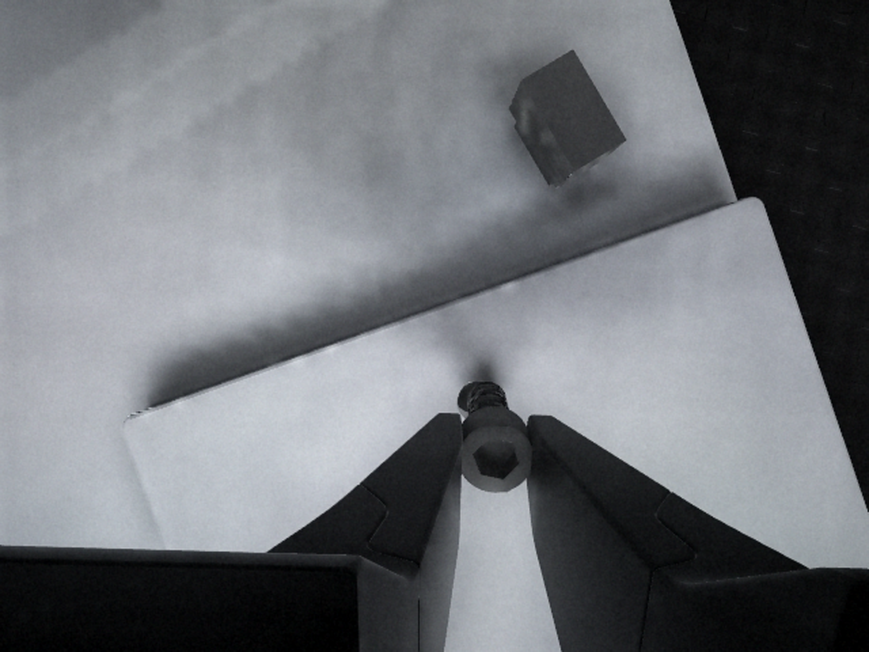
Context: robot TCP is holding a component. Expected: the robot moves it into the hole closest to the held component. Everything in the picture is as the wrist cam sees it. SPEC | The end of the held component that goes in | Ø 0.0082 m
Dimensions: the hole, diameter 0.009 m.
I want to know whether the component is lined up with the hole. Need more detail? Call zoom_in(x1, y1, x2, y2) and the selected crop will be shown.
zoom_in(420, 360, 560, 500)
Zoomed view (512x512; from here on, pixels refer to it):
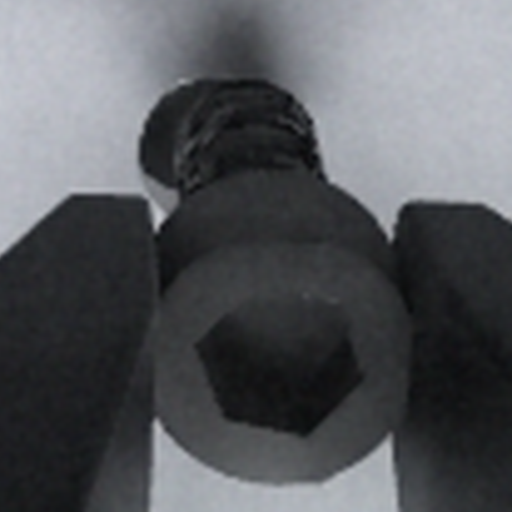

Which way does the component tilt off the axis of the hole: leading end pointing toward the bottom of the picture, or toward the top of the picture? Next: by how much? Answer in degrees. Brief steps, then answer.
Leading end at [244, 143]
20 mm back along its center line: [268, 287]
If it were straight, that would be at [293, 197]
The difference has a component of 91.7 px toward the bottom of the picture
At about 20.37 px/mm, that's 91.7 / 20.37 = 4.5 mm
Its back end leans asin(4.5 / 20) = 13° that way, so its leading end points toward the top of the picture
So: up, 13 degrees

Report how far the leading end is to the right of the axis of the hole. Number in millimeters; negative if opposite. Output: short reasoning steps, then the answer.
Leading end at [244, 143], hole at [214, 152]
Gap along the axis ≈ 4.6 mm
Pushed straight in, it lands at [235, 133]
Its miss has a component of 20.9 px to the right
Scale that way ≈ 16.59 px/mm
Offset = 20.9 / 16.59 = 1.3 mm
So: 1.3

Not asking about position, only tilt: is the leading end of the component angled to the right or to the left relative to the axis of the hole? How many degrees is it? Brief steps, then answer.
Leading end at [244, 143]
20 mm back along its center line: [268, 287]
If it were straight, that would be at [293, 197]
The difference has a component of 23.8 px to the left
At about 20.32 px/mm, that's 23.8 / 20.32 = 1.2 mm
Its back end leans asin(1.2 / 20) = 3° that way, so its leading end points to the right
So: right, 3 degrees

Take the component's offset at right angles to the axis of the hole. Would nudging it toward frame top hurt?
Yes

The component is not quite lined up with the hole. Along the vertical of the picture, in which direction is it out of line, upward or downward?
Upward

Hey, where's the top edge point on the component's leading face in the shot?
[245, 75]

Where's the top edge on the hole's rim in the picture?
[214, 77]

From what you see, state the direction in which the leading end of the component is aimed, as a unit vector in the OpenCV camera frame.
[0.03, -0.23, 0.97]
